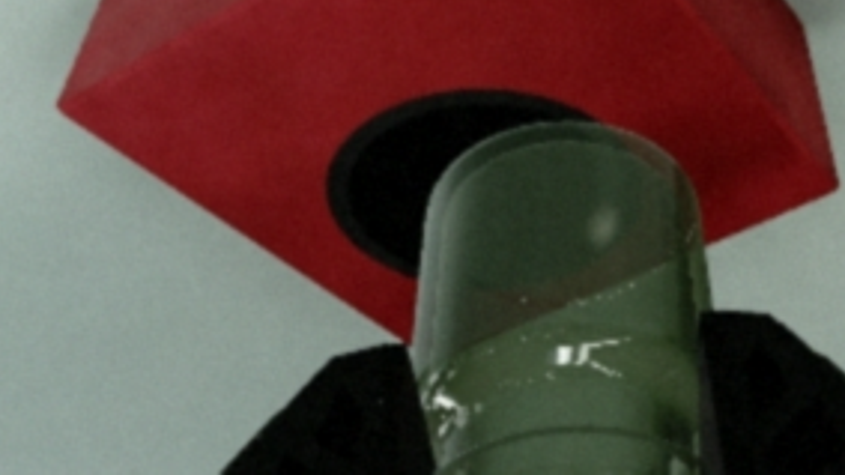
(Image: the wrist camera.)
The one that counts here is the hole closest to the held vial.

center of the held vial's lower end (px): (564, 217)
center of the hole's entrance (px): (487, 198)
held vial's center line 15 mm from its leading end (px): (567, 374)
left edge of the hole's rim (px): (348, 197)
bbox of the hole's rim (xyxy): [347, 105, 622, 278]
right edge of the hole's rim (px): (622, 198)
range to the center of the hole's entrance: 10.0 cm
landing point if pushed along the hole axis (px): (564, 178)
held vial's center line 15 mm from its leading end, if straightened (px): (565, 385)

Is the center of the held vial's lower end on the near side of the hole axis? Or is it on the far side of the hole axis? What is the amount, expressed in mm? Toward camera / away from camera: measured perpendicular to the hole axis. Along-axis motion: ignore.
2.5 mm to the near side

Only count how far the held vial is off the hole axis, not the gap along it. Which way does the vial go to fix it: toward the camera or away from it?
Away from the camera, 2.5 mm.

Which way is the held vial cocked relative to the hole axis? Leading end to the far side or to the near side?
far side
